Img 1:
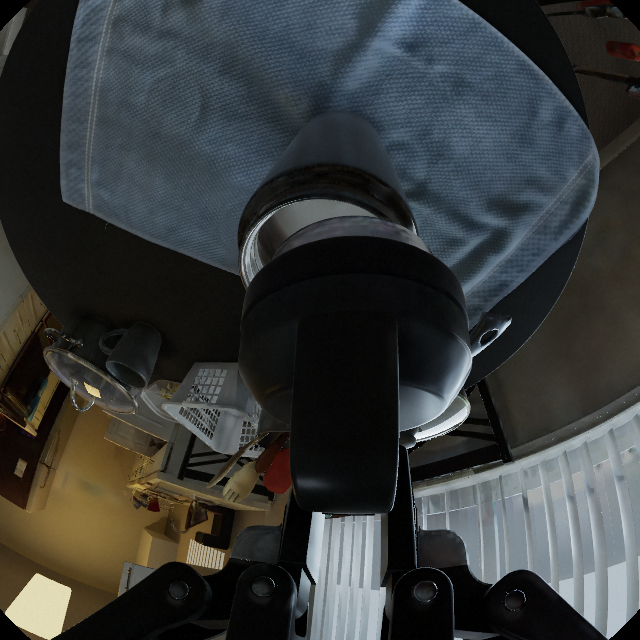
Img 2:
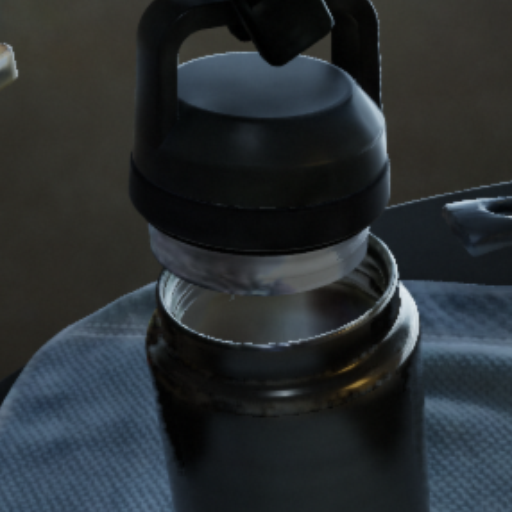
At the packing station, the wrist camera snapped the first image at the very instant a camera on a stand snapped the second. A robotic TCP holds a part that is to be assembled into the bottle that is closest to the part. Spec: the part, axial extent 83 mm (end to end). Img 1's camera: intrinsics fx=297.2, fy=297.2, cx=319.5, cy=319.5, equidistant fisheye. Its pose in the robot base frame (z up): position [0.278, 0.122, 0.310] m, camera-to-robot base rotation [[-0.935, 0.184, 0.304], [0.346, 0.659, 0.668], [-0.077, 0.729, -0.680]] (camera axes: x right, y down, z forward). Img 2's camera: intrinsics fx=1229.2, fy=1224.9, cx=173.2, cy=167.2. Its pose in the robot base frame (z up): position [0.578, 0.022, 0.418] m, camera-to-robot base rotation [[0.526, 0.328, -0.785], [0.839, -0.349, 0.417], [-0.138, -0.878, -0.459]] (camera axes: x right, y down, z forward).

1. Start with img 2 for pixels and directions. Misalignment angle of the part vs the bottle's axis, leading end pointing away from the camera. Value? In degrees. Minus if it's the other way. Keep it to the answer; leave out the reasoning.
-2
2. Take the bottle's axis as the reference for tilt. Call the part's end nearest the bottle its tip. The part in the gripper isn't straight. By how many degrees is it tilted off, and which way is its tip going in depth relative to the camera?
2°, tip toward the camera
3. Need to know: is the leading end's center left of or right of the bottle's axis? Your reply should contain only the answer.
Left
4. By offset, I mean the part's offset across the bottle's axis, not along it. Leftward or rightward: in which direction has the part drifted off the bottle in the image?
Leftward
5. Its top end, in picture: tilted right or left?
right
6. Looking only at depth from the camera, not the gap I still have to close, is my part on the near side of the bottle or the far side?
It's on the far side.
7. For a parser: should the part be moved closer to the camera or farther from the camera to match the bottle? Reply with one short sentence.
It should be moved closer to the camera.
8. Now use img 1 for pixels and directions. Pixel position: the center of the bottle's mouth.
(324, 277)
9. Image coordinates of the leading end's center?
(353, 286)
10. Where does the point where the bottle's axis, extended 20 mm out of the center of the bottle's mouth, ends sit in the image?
(320, 311)
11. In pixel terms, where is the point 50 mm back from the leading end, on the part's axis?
(354, 407)
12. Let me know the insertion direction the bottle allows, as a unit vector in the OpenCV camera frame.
[0.08, -0.73, 0.68]
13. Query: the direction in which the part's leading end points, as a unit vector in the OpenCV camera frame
[0.06, -0.81, 0.59]
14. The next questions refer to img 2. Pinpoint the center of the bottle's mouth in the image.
(275, 274)
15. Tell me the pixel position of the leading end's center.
(258, 239)
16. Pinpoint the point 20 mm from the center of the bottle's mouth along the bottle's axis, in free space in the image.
(268, 218)
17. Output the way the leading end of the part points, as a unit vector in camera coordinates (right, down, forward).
[0.02, 0.90, 0.43]
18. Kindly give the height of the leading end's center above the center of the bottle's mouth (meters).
0.0060 m
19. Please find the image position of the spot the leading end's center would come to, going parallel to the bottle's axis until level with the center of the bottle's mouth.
(260, 255)
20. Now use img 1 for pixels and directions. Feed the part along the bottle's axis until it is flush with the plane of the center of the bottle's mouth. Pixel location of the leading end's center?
(353, 276)
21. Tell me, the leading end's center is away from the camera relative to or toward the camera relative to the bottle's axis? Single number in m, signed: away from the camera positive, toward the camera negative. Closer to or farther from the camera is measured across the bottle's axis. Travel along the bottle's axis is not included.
-0.0013
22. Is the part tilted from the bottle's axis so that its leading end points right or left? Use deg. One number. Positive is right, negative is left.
-1
